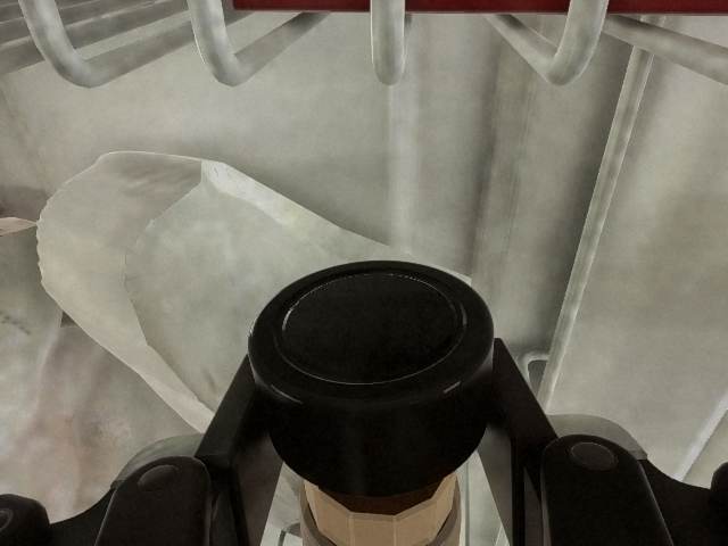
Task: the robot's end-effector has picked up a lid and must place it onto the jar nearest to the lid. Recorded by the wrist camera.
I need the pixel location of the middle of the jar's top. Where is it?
[379, 444]
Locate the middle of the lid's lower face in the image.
[376, 398]
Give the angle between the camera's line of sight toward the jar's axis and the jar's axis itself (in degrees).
36.3 degrees
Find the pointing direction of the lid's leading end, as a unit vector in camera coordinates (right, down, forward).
[0.08, 0.86, 0.50]
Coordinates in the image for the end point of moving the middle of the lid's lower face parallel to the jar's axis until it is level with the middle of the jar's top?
[376, 471]
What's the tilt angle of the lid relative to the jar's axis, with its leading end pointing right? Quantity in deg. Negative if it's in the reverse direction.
3.9
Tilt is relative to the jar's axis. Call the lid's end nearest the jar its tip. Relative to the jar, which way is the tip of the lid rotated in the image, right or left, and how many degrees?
Right, 3.9 degrees
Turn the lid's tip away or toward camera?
away
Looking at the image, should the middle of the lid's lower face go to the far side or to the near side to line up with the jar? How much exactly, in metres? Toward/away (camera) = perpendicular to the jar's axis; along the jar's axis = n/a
Far side, 0.0072 m
